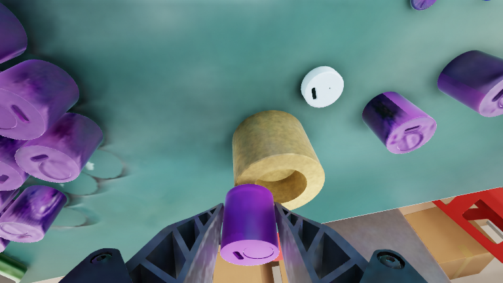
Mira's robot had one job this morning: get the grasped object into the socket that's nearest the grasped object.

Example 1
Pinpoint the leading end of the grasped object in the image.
[249, 199]
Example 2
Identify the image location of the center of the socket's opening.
[280, 187]
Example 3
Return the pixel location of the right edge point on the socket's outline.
[307, 183]
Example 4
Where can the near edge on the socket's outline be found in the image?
[278, 169]
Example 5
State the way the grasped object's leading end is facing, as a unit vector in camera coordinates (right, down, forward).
[-0.02, -0.64, 0.77]
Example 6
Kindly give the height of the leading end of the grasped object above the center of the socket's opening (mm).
2.8 mm
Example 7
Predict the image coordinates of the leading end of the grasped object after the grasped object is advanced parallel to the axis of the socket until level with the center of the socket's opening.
[248, 194]
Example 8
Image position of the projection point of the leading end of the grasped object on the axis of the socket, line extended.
[281, 191]
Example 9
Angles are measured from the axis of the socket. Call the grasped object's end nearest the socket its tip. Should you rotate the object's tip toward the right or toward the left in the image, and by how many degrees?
Toward the left, 5°
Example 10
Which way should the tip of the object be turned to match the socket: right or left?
Left
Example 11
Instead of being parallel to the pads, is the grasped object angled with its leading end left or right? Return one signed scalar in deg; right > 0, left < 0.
0
